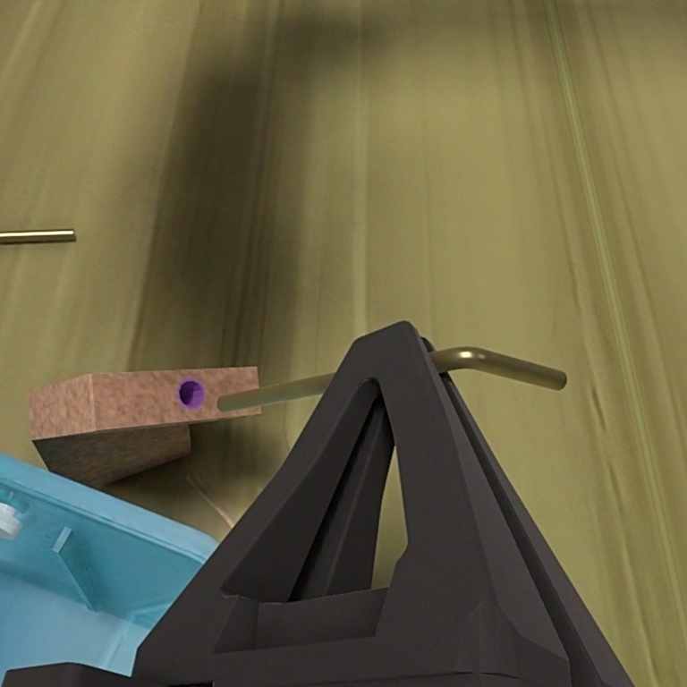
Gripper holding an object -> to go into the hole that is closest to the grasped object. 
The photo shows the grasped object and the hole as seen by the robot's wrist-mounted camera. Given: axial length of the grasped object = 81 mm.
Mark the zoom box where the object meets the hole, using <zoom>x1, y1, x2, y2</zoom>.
<zoom>120, 310, 320, 510</zoom>
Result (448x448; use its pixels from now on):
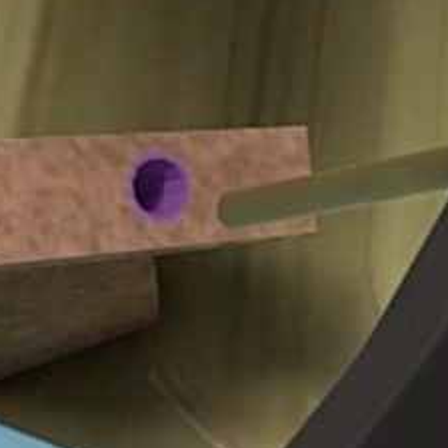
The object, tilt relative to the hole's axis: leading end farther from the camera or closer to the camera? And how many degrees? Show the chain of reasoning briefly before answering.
If it were straight, the object would be seen about 34° from end-on
It's seen about 43° from end-on
Its rear end leans 43 - 34 = 9° farther from the camera, so its leading end points closer to the camera
Final answer: 9° closer
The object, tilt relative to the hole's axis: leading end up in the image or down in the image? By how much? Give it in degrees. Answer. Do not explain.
1° down
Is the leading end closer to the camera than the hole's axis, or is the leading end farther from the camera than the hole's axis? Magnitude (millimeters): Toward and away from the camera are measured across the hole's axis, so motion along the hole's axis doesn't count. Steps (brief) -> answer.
Leading end at (231, 210), hole at (159, 187)
Gap along the axis ≈ 13.9 mm
Pushed straight in, it lands at (167, 220)
Its miss has a component of 2.7 px farther from the camera
Scale that way ≈ 7.26 px/mm
Offset = 2.7 / 7.26 = 0.4 mm
Final answer: 0.4 mm farther
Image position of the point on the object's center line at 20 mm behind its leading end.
(358, 186)
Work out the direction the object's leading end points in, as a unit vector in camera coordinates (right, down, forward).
[-0.78, 0.18, 0.60]
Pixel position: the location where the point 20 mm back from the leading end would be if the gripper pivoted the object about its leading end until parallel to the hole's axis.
(337, 193)
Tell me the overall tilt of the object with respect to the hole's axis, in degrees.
9
